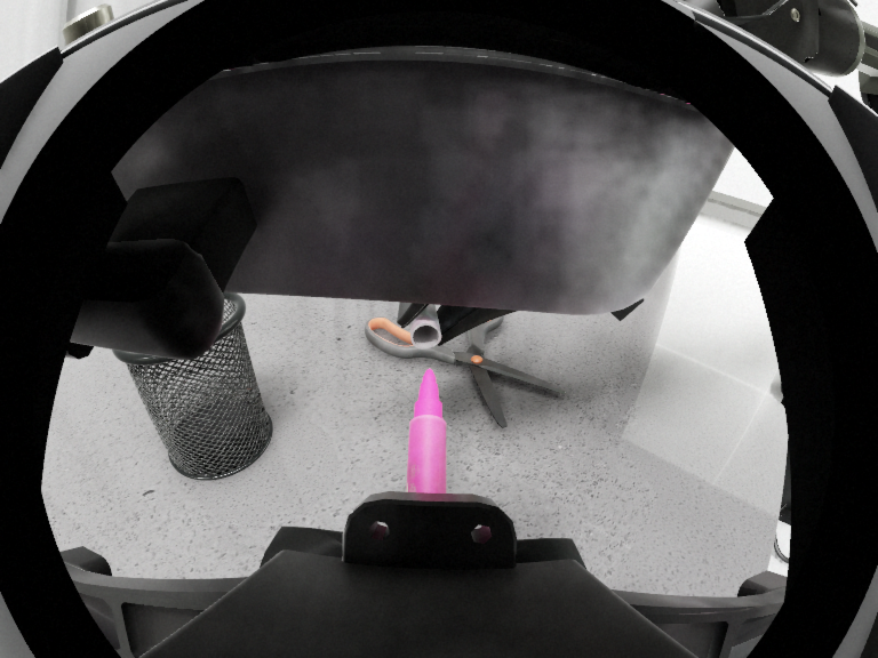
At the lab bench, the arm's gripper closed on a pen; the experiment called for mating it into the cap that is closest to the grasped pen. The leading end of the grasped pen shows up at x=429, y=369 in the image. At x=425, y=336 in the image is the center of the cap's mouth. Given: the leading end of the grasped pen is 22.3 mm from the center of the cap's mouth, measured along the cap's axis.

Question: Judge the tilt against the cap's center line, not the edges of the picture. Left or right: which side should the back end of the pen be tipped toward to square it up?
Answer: Right

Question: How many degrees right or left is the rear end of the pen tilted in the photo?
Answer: 9° left.
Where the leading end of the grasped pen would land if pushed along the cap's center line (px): x=425, y=341
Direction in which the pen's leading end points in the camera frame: [0.01, -0.80, 0.59]

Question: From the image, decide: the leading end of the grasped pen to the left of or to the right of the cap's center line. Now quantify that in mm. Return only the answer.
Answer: Left, 0.6 mm
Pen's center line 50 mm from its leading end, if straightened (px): x=443, y=457

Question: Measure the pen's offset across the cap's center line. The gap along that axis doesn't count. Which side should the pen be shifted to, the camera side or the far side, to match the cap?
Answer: The camera side, 2.9 mm.
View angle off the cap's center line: 32°

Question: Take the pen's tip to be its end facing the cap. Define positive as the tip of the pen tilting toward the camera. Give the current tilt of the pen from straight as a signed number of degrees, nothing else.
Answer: 22

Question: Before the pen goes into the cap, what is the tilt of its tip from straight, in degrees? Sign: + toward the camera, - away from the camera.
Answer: +22°
